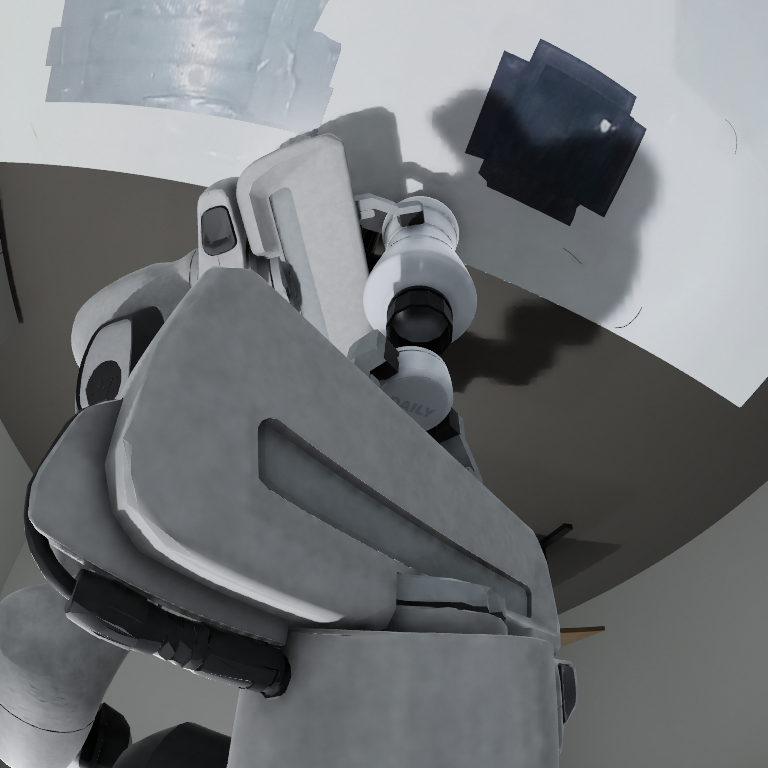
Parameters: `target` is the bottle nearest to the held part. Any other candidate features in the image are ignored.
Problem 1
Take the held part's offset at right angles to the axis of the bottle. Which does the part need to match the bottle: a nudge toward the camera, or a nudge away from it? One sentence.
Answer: It needs a nudge toward the camera.
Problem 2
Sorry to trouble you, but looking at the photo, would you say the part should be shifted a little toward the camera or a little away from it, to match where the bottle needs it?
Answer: toward
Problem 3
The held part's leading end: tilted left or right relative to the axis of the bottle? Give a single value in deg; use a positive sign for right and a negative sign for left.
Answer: -8.2
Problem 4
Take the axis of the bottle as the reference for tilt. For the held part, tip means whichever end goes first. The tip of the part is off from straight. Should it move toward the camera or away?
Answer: toward
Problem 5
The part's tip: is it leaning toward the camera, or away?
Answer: away
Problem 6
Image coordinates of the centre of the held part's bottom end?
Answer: [407, 381]
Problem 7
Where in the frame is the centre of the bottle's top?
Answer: [419, 333]
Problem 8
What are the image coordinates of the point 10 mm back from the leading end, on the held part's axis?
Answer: [410, 393]
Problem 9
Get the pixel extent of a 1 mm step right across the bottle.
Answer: 2.0
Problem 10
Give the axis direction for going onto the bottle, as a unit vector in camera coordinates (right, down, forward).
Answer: [0.08, -0.65, 0.75]
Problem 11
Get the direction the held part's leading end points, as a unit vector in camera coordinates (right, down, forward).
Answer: [-0.06, -0.59, 0.80]
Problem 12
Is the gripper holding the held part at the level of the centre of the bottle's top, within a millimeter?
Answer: no
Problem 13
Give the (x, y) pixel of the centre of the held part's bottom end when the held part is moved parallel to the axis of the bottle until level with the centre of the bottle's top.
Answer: [409, 355]
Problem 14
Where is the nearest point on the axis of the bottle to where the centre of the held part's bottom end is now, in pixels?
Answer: [418, 357]
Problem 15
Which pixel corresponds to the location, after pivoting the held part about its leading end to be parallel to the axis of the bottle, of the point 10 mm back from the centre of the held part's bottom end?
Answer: [407, 394]
